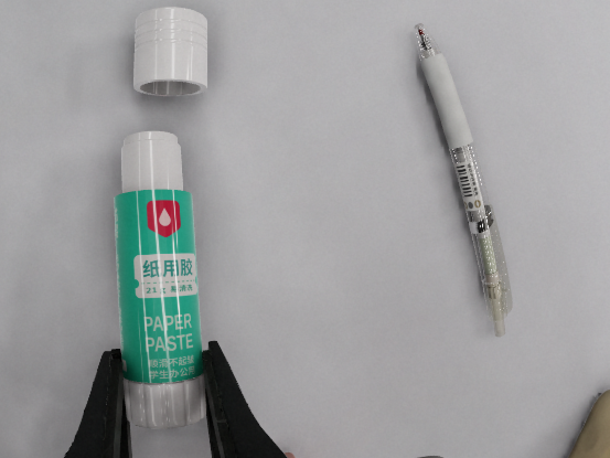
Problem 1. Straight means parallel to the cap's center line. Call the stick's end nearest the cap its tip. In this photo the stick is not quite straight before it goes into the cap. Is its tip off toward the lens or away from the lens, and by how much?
Away from the lens, 11°
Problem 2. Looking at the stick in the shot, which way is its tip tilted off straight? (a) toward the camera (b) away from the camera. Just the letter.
b
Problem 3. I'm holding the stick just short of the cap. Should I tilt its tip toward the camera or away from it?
Toward the camera.
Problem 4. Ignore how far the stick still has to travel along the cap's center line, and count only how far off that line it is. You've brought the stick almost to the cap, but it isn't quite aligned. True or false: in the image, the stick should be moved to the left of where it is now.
False
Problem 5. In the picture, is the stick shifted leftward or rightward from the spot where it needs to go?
It's shifted leftward.
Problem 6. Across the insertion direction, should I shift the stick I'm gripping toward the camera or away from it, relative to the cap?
I should shift it away from the camera.
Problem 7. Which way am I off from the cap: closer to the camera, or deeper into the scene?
Closer to the camera.
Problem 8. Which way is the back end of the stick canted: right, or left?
It's canted right.
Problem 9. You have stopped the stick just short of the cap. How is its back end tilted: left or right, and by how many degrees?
Right, 3°
